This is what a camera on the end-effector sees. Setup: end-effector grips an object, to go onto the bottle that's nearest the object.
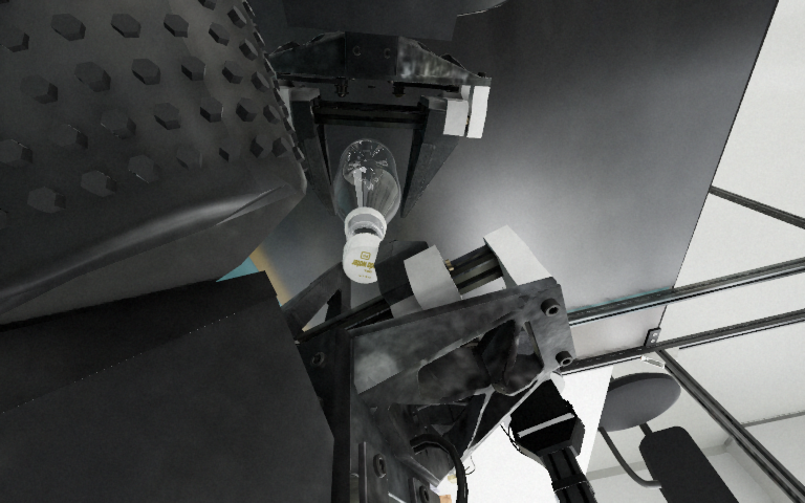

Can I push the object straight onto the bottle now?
Not yet. Swing the object's back end 4° away from the camera, pivoting on its leading end. Move the object 7.1 mm toward the camera. Then guide it straight on.
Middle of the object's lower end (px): [365, 252]
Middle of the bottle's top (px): [364, 241]
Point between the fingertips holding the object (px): [362, 253]
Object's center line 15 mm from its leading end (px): [365, 263]
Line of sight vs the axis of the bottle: 31°
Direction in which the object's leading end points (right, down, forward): [-0.12, -0.48, 0.87]
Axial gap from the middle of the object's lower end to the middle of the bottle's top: 2.9 mm
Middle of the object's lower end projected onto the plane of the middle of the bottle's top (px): [365, 249]
